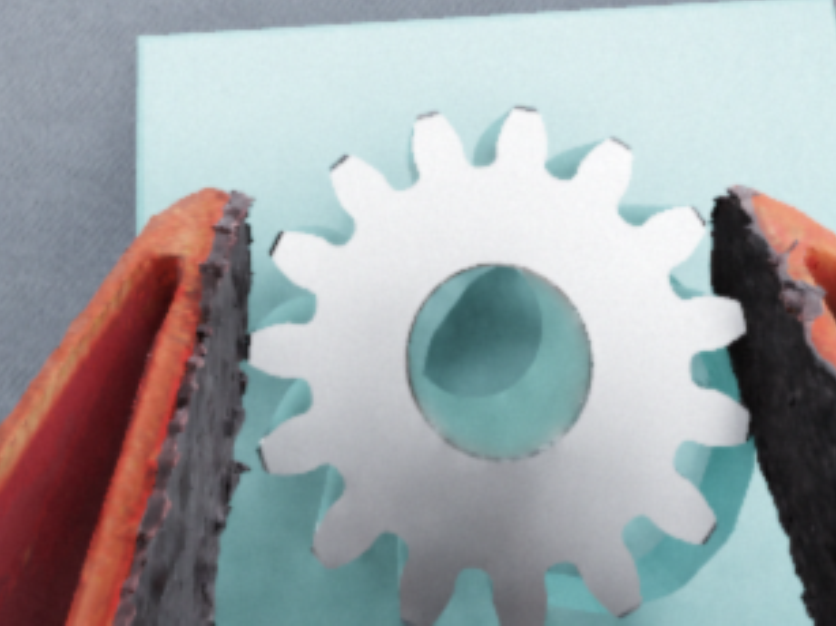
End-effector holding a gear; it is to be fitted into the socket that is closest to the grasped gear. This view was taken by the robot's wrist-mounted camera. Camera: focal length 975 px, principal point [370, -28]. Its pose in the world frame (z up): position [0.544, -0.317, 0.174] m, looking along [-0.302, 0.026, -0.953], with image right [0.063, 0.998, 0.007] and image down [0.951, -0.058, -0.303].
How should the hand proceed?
Tilt the gear's tail end 4.3° up in the image, pivoting on its leading end. Move the gear 16.4 mm right and 12.2 mm down in the image. Then push it straight in.
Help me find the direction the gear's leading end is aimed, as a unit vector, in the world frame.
[-0.07, 0.03, -1.00]
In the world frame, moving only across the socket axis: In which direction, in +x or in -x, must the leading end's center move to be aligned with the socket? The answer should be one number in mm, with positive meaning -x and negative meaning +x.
-13.2
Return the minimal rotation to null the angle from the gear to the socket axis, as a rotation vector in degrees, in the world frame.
[-2, -4, 0]
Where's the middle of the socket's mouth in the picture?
[585, 418]
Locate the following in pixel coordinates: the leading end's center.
[472, 323]
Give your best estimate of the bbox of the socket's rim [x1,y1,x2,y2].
[418, 243, 754, 611]
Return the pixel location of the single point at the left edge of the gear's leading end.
[277, 322]
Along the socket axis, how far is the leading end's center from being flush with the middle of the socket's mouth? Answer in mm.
Unclear from nearly end-on: probably 20 to 35 mm. A look from the side would settle it.
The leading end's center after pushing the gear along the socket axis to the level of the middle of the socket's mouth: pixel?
[453, 316]
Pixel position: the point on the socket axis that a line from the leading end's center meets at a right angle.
[632, 446]
